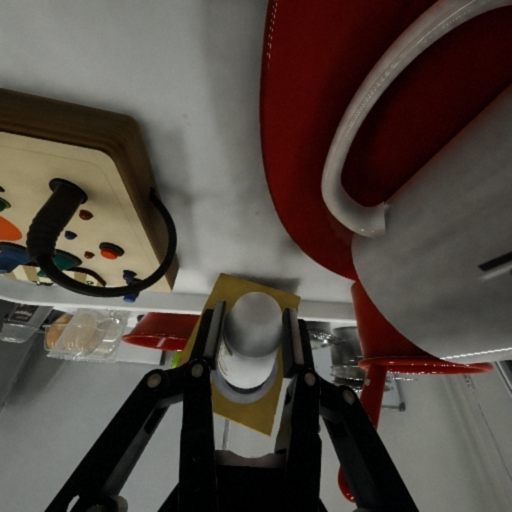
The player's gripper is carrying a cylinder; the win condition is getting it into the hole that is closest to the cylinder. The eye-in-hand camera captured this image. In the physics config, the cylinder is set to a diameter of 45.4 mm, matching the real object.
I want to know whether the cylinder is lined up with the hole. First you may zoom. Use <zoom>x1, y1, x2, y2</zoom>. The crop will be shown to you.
<zoom>170, 270, 330, 430</zoom>
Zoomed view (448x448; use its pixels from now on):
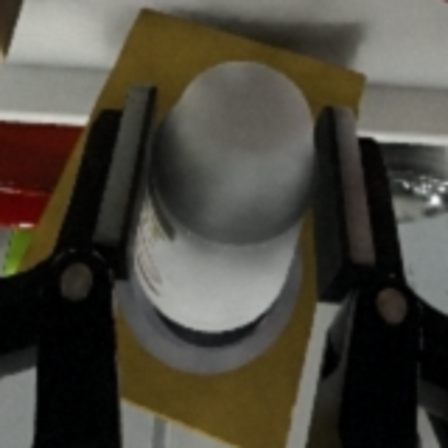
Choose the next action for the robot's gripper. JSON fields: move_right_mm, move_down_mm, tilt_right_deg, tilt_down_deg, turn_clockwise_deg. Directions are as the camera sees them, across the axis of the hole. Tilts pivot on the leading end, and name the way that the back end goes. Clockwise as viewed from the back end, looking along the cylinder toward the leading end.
{"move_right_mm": -1.4, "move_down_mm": 3.4, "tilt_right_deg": -8, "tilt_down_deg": 15, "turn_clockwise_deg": 0}
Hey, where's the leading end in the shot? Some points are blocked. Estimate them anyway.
(212, 242)
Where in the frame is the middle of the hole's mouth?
(208, 258)
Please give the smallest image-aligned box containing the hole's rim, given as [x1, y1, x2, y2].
[131, 177, 286, 352]
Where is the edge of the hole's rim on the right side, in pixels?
(286, 258)
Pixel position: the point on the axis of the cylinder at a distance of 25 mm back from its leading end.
(223, 203)
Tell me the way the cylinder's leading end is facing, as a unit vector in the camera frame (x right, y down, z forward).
[-0.14, 0.74, 0.66]
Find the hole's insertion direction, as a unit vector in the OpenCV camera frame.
[-0.01, 0.54, 0.84]
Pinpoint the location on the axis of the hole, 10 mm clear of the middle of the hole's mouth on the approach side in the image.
(207, 255)
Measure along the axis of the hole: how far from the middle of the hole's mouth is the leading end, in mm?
Hard to tell when looking along the axis: about 3 to 23 mm. A side view would help.
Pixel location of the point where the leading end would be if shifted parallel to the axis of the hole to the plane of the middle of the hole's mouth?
(213, 245)
